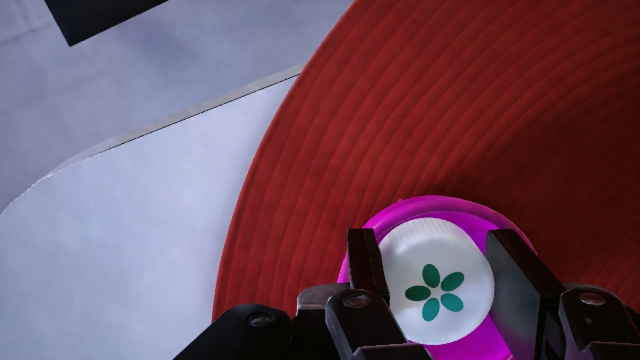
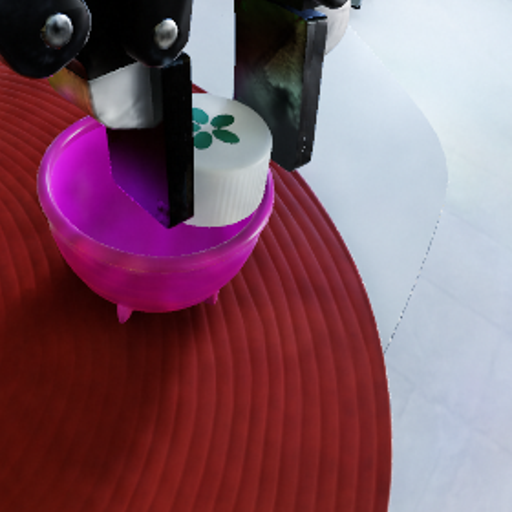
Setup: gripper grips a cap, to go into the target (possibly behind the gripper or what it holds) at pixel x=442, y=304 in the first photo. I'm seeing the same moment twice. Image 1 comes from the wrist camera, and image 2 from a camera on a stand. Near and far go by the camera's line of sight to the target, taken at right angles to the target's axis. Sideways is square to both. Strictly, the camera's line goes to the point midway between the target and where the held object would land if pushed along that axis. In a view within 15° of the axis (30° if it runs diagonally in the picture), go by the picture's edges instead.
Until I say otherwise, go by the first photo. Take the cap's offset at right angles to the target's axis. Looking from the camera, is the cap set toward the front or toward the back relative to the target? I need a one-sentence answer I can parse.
It is set toward the front.
